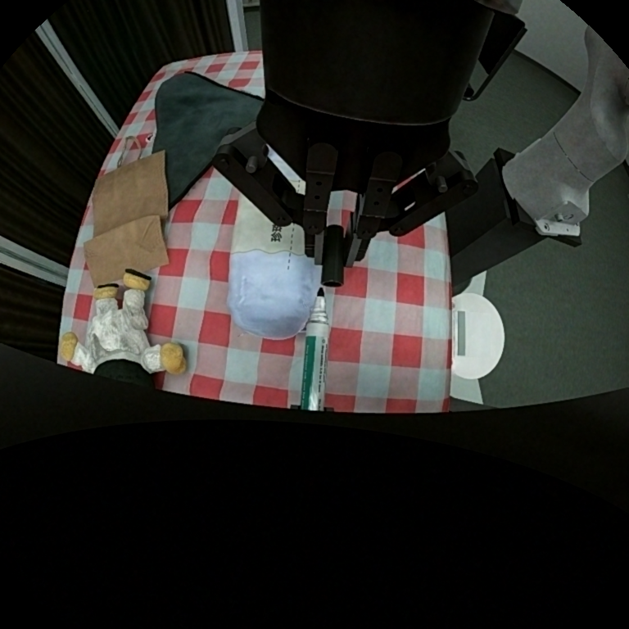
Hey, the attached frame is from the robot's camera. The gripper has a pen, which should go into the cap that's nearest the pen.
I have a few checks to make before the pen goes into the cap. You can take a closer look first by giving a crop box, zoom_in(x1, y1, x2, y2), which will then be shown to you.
zoom_in(270, 250, 370, 350)
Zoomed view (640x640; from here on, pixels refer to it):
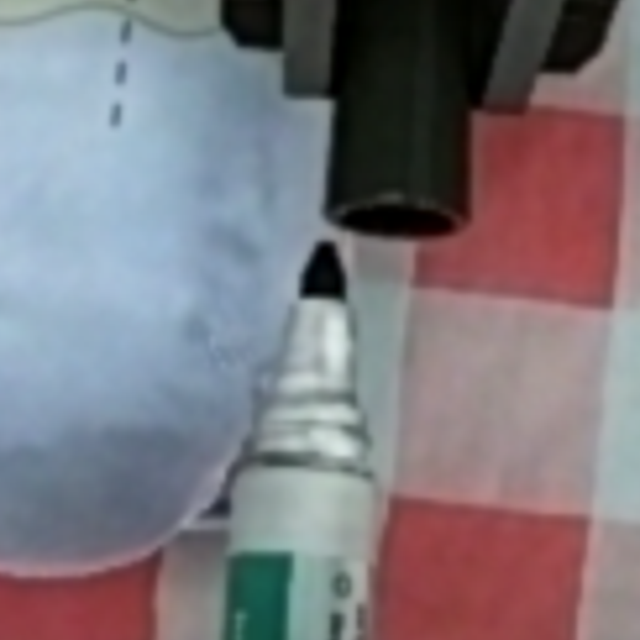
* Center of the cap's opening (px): (396, 221)
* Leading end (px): (326, 241)
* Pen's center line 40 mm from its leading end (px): (299, 606)
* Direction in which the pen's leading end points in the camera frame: [0.08, -0.97, 0.21]
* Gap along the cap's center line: 2.1 mm
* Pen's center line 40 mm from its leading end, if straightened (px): (303, 608)
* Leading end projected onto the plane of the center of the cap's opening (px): (327, 222)
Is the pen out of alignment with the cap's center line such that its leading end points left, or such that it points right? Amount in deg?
Right, 0.6°
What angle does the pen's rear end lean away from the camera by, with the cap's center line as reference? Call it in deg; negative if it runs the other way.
-3.6
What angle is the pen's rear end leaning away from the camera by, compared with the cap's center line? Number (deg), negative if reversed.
-3.6
